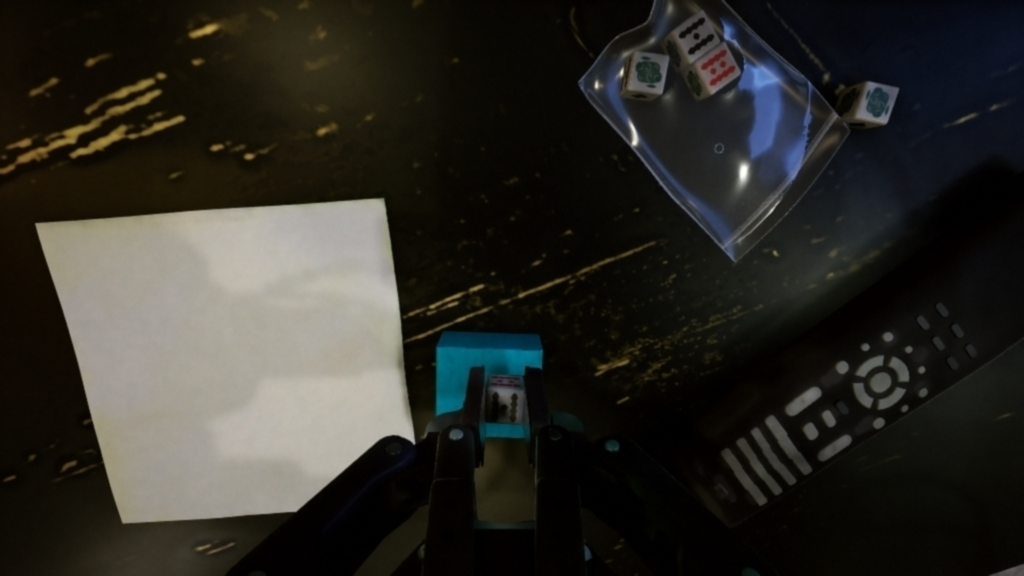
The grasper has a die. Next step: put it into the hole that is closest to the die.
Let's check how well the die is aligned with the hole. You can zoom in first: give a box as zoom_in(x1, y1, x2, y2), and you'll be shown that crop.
zoom_in(440, 310, 550, 420)
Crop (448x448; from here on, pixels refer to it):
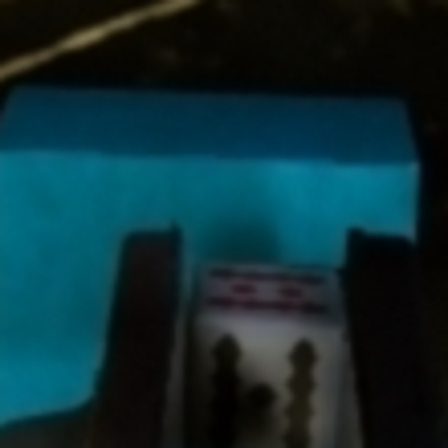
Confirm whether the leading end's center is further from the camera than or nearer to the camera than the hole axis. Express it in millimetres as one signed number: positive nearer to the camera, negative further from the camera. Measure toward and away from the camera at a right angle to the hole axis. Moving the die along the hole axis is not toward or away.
6
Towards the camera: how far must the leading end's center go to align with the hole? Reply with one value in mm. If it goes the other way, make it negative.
-6
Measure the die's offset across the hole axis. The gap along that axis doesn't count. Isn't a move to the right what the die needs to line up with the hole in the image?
Yes
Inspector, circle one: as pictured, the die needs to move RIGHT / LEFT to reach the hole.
Right
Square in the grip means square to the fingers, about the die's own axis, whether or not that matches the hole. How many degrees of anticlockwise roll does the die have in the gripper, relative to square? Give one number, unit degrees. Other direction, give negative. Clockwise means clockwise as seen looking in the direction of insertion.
-3
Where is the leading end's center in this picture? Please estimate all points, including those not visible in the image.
(262, 330)
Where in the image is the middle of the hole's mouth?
(284, 337)
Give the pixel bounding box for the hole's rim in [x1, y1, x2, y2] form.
[204, 262, 364, 410]
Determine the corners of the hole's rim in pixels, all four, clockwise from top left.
(209, 262), (364, 267), (357, 410), (204, 405)
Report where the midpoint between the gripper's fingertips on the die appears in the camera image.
(263, 312)
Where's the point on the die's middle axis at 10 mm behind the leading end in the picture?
(261, 371)
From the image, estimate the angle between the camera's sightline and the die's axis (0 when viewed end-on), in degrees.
24
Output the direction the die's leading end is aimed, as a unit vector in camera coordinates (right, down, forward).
[-0.01, -0.20, 0.98]
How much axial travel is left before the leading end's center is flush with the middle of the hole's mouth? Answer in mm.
12 mm
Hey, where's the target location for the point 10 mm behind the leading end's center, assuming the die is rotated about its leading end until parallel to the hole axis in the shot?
(262, 371)
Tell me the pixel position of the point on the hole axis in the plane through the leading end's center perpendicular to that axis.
(285, 384)
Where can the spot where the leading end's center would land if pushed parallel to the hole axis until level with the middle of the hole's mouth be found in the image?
(262, 285)
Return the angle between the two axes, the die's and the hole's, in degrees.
1
